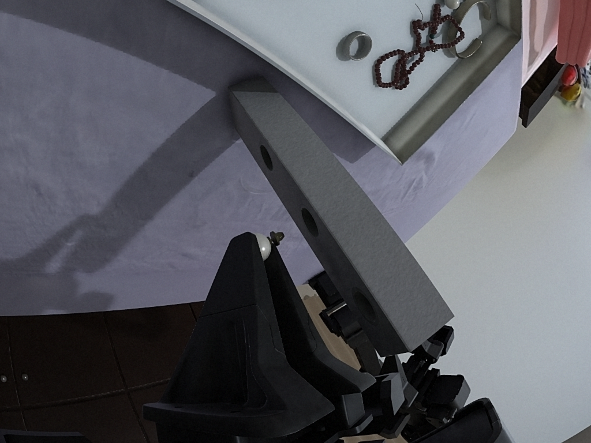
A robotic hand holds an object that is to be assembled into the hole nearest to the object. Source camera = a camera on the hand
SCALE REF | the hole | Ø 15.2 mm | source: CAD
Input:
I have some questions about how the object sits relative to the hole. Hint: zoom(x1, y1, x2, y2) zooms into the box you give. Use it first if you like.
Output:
zoom(230, 180, 330, 280)
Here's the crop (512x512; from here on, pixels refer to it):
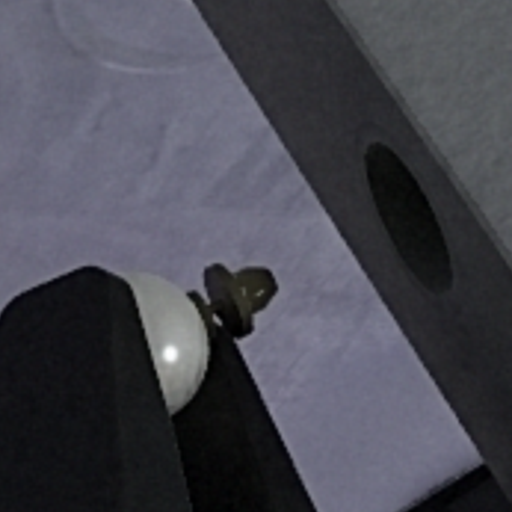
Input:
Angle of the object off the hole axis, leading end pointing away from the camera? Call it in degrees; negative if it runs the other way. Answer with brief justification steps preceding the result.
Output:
Leading end at [272, 279]
10 mm back along its center line: [172, 328]
If it were straight, that would be at [168, 329]
The difference has a component of 2.0 px closer to the camera
At about 1.44 px/mm, that's 2.0 / 1.44 = 1.4 mm
Its tail end leans asin(1.4 / 10) = 8° that way, so its leading end points farther from the camera
Answer: 8
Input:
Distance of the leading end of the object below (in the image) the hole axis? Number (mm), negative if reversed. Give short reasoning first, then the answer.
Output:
Leading end at [272, 279], hole at [407, 219]
Gap along the axis ≈ 13.3 mm
Pushed straight in, it lands at [405, 214]
Its miss has a component of 5.6 px up in the image
Scale that way ≈ 11.31 px/mm
Offset = 5.6 / 11.31 = 0.5 mm
Answer: -0.5
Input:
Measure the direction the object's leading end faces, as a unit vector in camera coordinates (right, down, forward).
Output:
[0.83, -0.40, 0.38]
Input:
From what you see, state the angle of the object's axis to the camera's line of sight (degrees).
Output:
71°
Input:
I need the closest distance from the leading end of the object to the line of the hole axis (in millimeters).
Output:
0.5 mm
